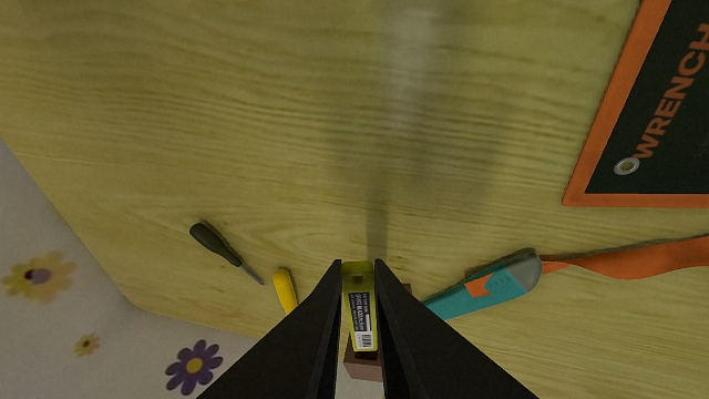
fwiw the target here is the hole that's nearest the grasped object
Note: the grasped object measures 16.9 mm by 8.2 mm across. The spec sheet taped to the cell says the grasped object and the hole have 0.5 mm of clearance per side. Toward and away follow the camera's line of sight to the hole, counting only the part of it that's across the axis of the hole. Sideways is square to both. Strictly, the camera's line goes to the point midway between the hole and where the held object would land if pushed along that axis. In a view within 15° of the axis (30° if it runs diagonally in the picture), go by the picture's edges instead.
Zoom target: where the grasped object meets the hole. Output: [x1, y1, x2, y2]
[280, 270, 400, 390]
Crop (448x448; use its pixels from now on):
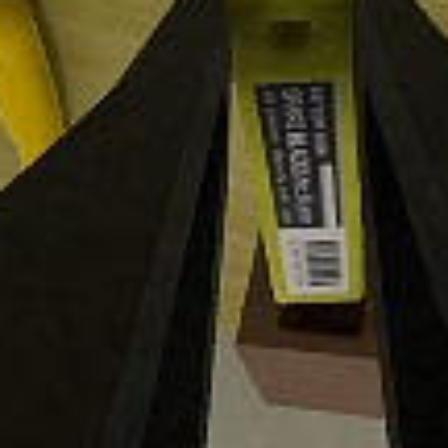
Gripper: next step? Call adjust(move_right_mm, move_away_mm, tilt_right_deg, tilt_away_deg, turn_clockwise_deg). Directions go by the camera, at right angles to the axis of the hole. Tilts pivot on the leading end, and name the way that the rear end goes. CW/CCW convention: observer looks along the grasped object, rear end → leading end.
adjust(-1.5, 4.8, -5, 14, 11)
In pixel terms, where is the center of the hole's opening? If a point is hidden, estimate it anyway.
(322,310)
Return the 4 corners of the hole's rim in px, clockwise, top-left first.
(285,283), (367,290), (361,338), (276,329)
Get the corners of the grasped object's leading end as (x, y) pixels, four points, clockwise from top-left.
(274,259), (360,256), (363,301), (275,305)
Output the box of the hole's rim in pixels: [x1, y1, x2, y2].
[276, 283, 367, 338]
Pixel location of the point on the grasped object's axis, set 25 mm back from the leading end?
(313,231)
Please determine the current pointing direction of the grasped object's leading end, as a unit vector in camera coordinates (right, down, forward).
[0.07, 0.74, 0.67]
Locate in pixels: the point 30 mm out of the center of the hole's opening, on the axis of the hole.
(288,228)
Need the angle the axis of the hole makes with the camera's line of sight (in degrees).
29
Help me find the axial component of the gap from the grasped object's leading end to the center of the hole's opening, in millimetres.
18.4
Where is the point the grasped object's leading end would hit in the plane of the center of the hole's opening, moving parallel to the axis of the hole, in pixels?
(337,328)
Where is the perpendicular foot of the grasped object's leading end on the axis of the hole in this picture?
(302,261)
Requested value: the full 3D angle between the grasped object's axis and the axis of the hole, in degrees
15
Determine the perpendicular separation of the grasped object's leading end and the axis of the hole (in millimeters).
5.0
